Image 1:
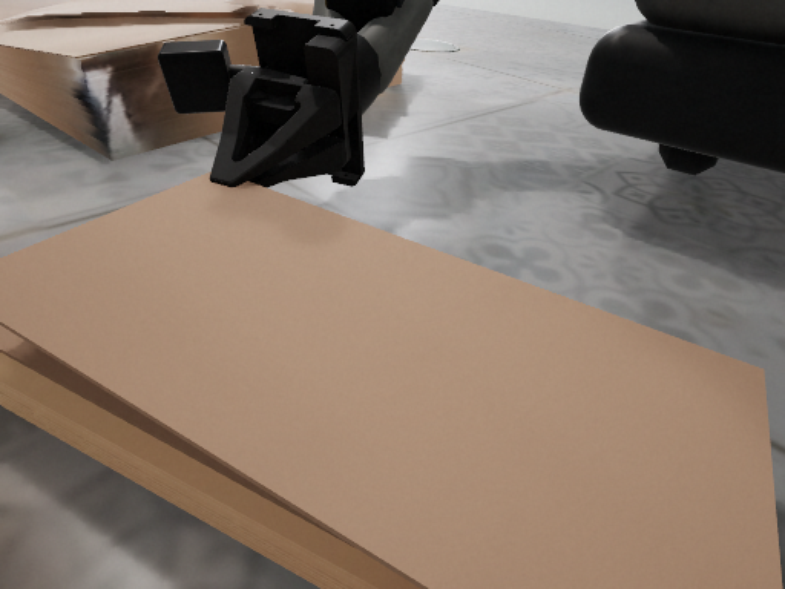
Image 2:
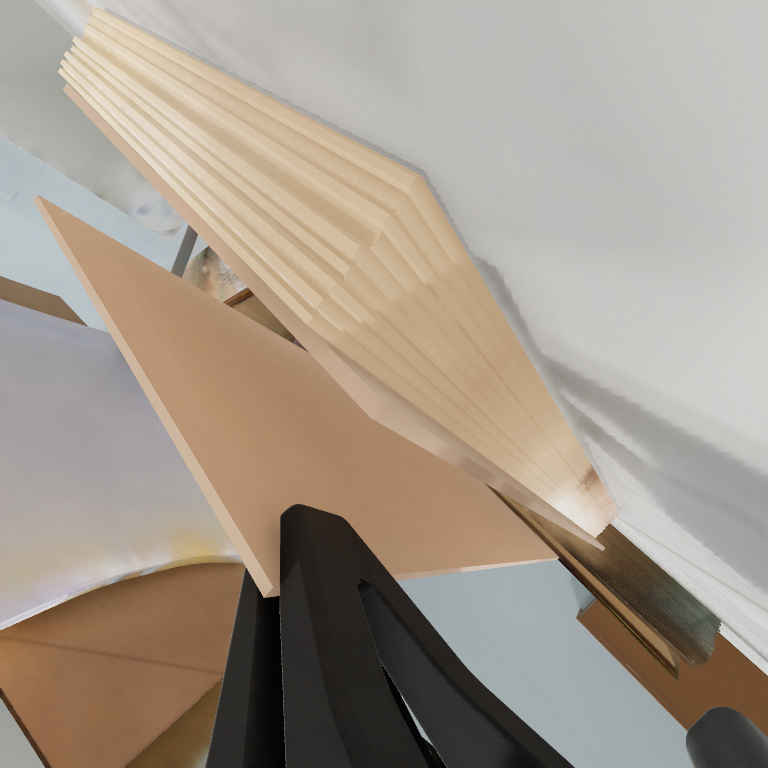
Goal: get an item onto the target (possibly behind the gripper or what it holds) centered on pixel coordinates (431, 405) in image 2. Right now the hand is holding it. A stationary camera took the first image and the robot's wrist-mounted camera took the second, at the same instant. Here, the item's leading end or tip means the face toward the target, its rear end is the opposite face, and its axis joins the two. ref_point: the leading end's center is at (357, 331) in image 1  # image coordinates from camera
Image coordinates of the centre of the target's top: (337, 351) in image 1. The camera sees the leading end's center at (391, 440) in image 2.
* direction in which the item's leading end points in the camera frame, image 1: [-0.10, 0.81, 0.58]
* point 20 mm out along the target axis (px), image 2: (397, 442)
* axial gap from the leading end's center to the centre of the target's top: 23 mm
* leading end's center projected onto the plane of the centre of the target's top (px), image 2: (428, 400)
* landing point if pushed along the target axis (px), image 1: (355, 379)
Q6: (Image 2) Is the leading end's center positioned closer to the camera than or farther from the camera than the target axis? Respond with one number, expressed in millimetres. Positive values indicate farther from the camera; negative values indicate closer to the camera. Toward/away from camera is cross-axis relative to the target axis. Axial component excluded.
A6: 17
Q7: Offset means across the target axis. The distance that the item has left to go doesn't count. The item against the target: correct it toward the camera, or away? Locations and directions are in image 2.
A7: toward the camera
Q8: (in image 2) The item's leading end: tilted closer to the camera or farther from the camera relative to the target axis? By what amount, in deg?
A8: closer, 1 degree
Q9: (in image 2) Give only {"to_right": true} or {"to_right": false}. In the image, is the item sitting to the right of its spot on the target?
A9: {"to_right": false}
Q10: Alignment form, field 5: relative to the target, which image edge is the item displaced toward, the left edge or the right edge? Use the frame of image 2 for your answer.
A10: Left edge
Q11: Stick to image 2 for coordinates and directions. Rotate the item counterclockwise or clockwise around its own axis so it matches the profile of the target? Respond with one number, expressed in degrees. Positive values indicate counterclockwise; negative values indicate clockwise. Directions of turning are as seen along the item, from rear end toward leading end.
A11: 2
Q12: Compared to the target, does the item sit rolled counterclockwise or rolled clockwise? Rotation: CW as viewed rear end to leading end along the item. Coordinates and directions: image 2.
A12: clockwise
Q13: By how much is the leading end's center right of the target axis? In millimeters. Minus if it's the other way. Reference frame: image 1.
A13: 7
